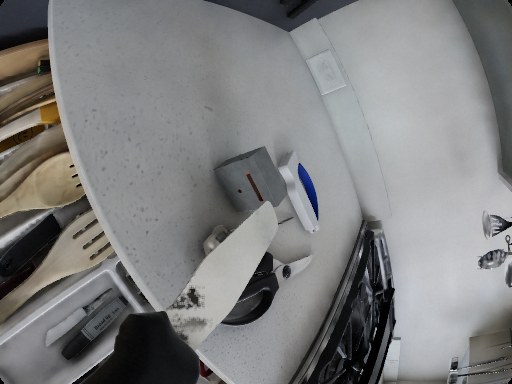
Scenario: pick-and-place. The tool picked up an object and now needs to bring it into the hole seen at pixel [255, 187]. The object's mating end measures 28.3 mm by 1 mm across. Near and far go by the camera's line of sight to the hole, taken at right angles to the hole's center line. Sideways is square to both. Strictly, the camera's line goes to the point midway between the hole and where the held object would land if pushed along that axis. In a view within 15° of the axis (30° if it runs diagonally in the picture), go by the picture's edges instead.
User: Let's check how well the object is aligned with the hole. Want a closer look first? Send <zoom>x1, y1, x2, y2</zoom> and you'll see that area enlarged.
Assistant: <zoom>170, 150, 340, 320</zoom>
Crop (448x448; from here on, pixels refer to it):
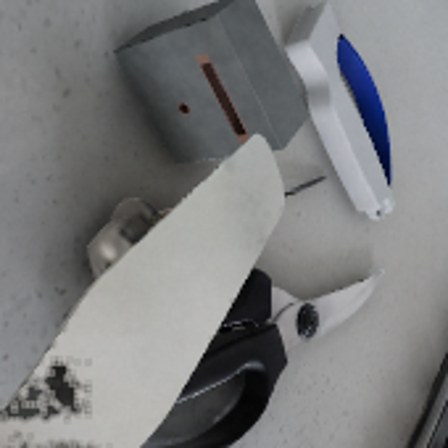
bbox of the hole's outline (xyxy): [200, 62, 246, 135]
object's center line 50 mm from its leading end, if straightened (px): x=199, y=261
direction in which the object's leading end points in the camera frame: [0.29, -0.22, 0.93]
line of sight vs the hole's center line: 45°
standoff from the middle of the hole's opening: 19.0 mm
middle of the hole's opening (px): x=224, y=100
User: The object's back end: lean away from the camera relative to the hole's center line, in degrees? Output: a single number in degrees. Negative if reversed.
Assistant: -24
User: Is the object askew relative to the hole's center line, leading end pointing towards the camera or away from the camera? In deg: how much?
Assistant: away, 24°
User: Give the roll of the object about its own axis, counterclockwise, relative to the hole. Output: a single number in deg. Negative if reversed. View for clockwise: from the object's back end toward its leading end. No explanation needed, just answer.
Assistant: 1
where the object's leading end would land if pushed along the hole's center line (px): x=297, y=133
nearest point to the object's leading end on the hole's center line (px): x=197, y=126
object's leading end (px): x=275, y=163
